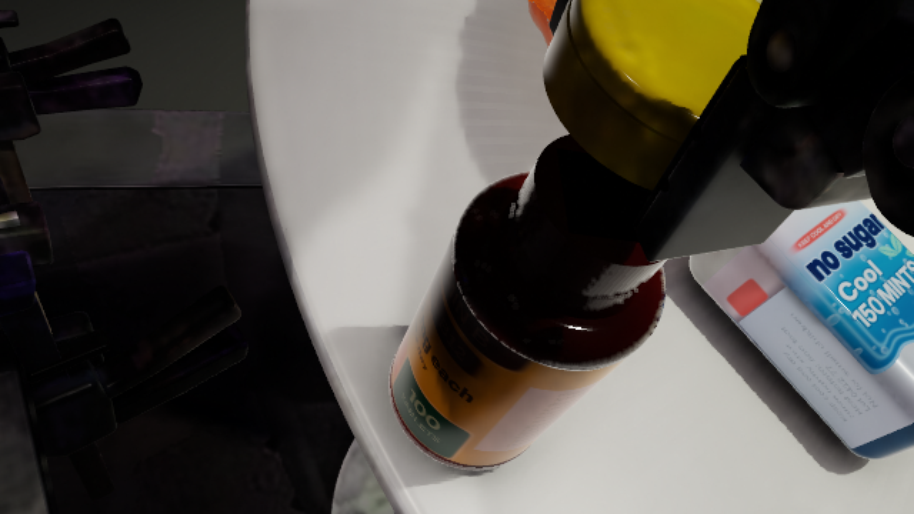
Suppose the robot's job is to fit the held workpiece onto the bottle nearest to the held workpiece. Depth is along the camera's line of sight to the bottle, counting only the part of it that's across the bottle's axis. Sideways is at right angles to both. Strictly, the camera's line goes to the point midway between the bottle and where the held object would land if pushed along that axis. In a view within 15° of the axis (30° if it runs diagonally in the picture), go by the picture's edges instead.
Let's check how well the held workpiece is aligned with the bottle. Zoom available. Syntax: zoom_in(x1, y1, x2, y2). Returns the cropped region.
zoom_in(410, 0, 830, 420)
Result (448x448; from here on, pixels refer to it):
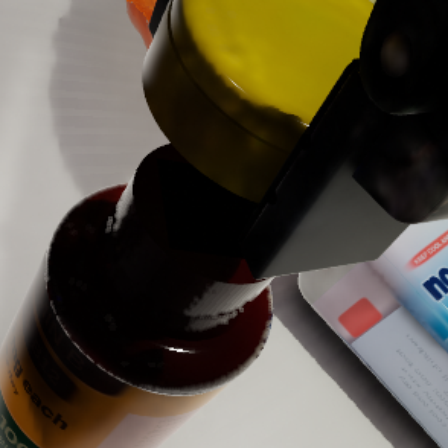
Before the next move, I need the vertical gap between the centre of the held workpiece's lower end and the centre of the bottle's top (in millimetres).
24.7
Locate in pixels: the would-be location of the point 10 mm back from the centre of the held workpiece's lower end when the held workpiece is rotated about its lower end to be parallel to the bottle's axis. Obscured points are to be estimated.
[293, 62]
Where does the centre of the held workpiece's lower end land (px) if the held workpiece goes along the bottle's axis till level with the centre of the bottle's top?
[193, 204]
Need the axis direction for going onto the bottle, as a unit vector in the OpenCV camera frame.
[-0.27, 0.53, 0.81]
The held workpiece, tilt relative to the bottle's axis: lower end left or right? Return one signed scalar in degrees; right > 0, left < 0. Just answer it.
-1
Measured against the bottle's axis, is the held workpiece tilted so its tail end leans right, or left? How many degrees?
1° right
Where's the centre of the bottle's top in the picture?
[215, 208]
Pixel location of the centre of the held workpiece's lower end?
[259, 110]
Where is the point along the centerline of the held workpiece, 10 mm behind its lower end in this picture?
[294, 62]
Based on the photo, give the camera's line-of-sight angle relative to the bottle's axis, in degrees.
47
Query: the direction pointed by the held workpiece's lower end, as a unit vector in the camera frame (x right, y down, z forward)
[-0.29, 0.53, 0.80]
